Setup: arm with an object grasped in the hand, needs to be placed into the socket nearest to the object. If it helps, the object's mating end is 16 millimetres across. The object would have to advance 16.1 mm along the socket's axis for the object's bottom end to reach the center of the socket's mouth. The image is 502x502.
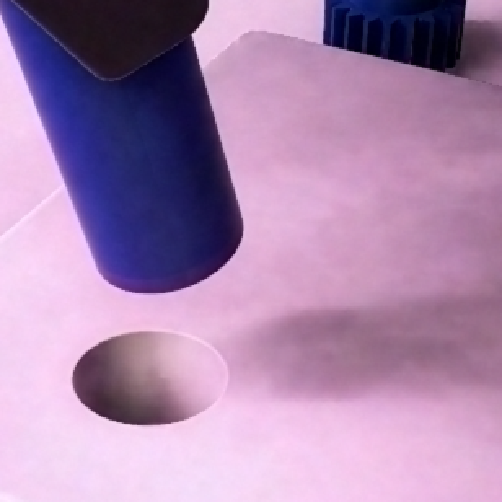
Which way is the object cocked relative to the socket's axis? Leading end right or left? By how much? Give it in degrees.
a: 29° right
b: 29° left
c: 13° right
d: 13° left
c
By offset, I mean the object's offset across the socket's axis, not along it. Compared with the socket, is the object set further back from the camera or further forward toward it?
Further back
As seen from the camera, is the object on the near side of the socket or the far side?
far
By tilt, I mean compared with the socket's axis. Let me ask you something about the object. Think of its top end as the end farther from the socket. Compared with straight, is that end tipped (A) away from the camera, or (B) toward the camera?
B
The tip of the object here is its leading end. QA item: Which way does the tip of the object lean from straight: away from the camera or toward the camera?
The tip leans 8° away from the camera.
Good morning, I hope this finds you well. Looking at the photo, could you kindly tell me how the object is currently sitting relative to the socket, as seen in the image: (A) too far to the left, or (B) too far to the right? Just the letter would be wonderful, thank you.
B
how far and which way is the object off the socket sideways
2.5 mm right
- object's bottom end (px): [169, 243]
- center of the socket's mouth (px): [149, 375]
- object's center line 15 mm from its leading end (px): [132, 128]
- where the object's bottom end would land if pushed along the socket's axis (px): [172, 367]
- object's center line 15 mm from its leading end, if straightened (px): [166, 112]
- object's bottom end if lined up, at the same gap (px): [145, 251]
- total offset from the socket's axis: 2.9 mm
